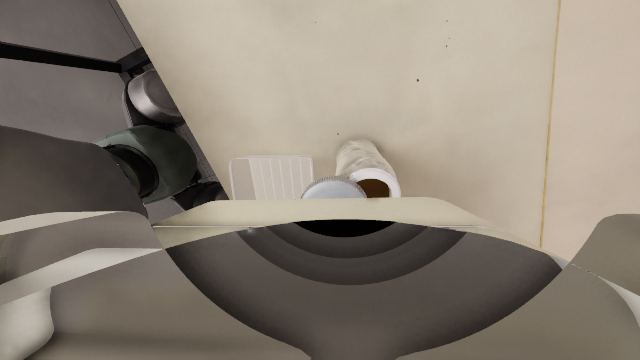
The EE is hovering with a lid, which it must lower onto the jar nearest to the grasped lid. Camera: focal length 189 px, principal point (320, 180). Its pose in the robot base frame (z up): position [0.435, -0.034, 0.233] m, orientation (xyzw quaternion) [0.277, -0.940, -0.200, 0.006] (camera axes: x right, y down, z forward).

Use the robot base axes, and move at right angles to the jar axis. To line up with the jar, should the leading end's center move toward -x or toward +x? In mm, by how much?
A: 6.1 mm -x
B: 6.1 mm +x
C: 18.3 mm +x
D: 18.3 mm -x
D
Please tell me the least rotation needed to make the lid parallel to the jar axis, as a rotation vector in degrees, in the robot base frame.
[-5, -3, 0]
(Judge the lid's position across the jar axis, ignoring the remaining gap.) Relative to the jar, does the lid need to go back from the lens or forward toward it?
Forward toward the lens, 2.6 mm.
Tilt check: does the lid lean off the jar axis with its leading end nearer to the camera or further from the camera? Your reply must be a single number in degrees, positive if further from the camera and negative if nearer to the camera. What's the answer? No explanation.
5
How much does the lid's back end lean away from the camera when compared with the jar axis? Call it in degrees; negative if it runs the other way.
-5
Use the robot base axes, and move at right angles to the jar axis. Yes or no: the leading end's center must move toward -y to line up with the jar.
Yes
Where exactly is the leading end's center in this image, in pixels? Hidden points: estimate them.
(333, 208)
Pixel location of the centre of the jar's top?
(369, 200)
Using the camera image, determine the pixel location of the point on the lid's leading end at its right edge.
(368, 205)
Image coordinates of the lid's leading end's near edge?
(329, 175)
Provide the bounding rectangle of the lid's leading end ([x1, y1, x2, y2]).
[299, 175, 368, 238]
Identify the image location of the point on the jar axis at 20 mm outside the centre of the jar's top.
(373, 215)
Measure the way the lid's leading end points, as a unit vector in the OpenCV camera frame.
[0.10, -0.29, 0.95]
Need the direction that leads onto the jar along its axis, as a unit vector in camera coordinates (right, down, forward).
[0.10, -0.38, 0.92]
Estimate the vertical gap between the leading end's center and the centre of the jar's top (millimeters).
3.5 mm
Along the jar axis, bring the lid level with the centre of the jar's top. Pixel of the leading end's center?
(333, 206)
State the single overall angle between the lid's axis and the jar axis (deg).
5 degrees
